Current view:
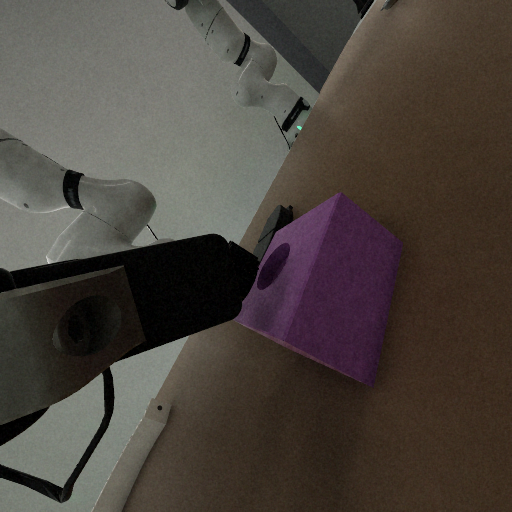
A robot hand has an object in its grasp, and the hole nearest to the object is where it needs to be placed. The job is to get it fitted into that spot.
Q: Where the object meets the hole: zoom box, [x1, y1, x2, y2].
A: [100, 150, 380, 430]
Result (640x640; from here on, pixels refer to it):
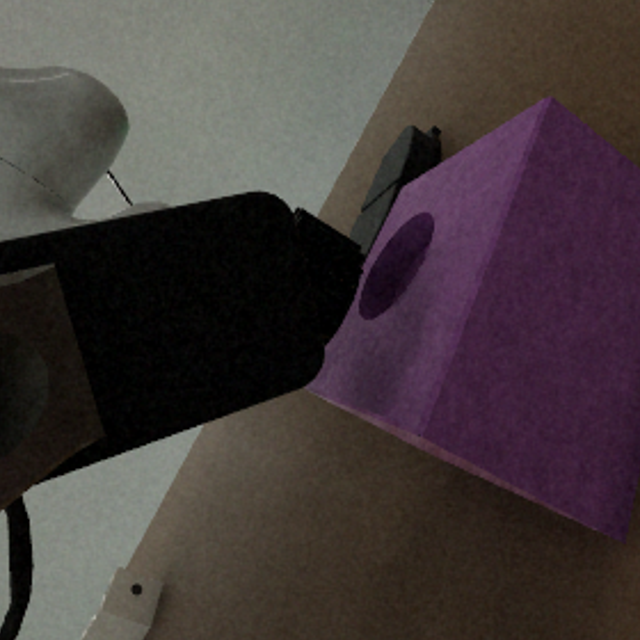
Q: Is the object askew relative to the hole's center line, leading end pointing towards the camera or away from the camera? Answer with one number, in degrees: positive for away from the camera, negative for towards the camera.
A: 4.9
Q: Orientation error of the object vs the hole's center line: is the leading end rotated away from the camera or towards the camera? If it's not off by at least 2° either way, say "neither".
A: away
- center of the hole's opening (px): (394, 264)
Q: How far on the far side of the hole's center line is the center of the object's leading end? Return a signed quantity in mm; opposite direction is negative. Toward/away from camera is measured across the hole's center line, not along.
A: -13.5
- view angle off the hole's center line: 70.8°
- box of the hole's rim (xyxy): [359, 212, 434, 319]
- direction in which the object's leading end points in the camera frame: [0.80, 0.51, 0.32]
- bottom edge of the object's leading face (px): (288, 369)
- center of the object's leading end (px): (326, 307)
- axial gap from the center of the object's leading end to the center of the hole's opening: 10.2 mm
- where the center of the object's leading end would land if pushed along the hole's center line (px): (384, 340)
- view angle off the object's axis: 70.5°
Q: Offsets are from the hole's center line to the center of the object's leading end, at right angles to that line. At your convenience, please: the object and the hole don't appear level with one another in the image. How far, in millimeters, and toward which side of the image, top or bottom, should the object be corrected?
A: Toward the top, 11.2 mm
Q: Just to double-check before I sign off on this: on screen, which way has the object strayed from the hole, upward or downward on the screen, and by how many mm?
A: Downward, 11.2 mm
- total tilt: 4.9°
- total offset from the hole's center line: 17.5 mm
